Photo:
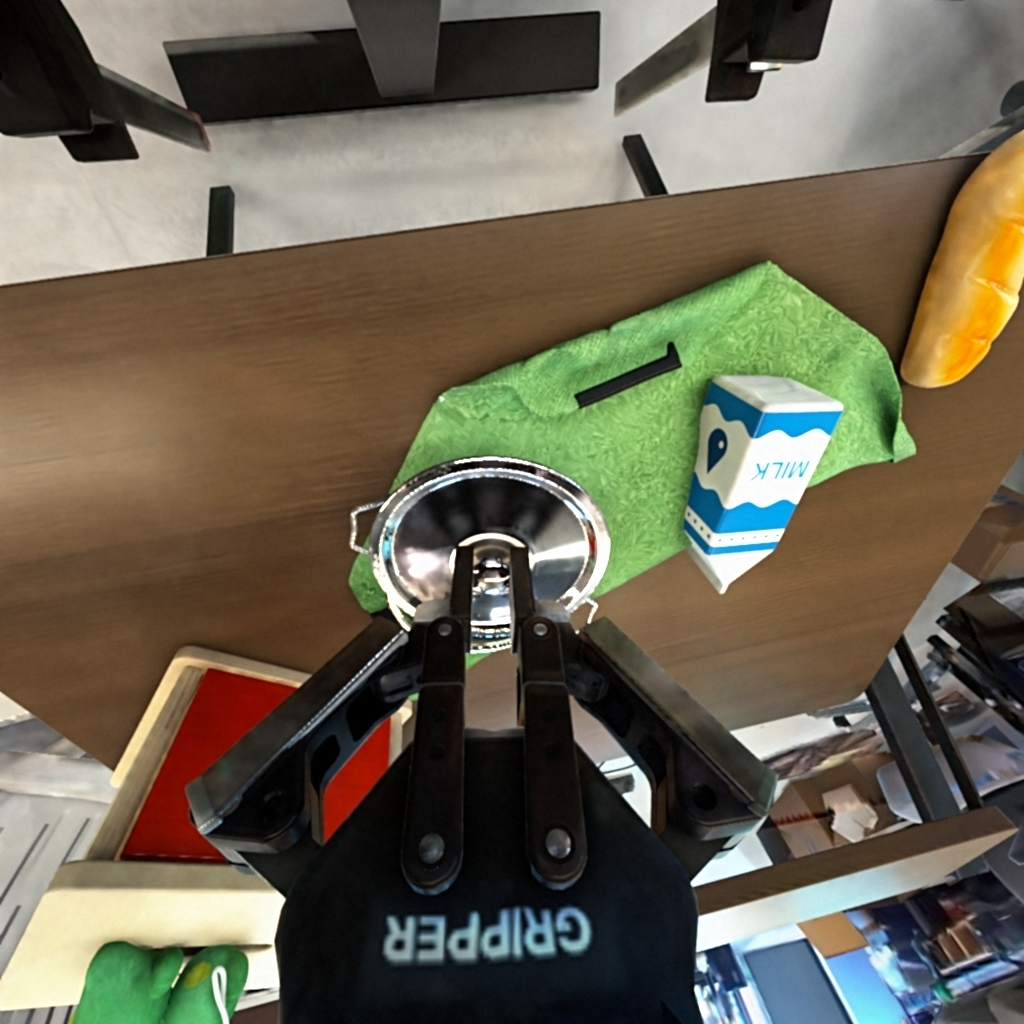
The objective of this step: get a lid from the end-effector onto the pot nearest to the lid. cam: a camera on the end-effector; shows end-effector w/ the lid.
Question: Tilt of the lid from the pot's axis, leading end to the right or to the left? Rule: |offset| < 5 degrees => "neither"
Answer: Right
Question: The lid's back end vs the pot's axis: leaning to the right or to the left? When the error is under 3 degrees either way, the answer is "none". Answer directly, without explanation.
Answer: Left
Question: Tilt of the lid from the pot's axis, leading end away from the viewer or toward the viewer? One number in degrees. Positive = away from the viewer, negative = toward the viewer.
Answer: -1
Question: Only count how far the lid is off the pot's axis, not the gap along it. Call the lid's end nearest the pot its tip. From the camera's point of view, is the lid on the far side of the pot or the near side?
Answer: The near side
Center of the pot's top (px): [489, 587]
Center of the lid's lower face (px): [491, 557]
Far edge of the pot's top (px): [502, 650]
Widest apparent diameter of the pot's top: 205 px
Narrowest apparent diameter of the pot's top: 146 px
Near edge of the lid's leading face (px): [471, 454]
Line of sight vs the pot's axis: 45 degrees
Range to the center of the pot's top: 21.3 cm
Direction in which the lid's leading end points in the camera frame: [-0.04, -0.60, 0.80]
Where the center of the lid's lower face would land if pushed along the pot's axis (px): [487, 538]
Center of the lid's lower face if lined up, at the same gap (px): [493, 607]
